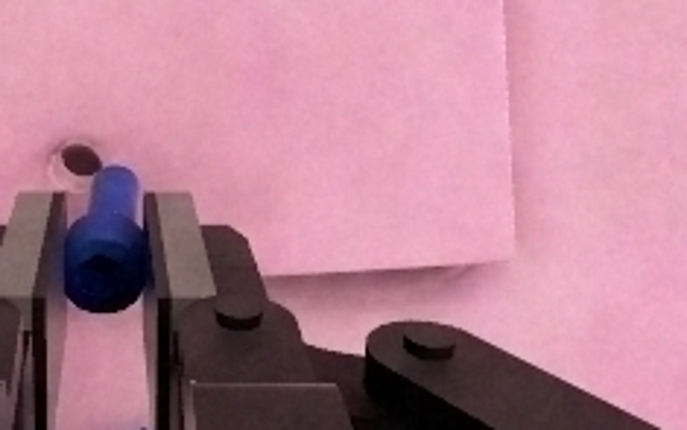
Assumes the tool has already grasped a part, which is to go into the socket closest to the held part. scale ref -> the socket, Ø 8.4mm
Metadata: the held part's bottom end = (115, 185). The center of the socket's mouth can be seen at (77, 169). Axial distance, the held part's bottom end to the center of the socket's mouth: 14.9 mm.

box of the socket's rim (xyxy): [53, 145, 100, 192]
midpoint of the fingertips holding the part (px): (104, 275)
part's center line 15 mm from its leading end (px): (108, 233)
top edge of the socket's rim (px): (77, 145)
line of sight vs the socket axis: 13.7 deg
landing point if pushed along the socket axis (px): (121, 165)
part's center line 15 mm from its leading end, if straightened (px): (109, 209)
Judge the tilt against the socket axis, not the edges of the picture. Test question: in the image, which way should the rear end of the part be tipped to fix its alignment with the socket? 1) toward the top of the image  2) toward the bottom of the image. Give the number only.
1
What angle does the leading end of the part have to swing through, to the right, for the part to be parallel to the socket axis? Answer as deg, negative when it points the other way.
-0.6
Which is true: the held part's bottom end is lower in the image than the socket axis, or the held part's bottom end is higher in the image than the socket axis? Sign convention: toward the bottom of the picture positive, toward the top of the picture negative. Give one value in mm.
-0.8
